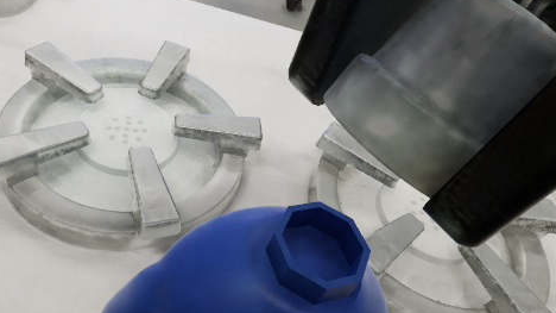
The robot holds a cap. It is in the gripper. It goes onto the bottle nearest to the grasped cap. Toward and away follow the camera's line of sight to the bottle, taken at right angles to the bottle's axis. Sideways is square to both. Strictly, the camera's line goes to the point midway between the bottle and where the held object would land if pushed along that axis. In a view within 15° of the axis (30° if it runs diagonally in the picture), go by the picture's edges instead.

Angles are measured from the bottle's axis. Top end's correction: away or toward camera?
toward
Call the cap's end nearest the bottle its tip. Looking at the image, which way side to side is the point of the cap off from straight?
Left
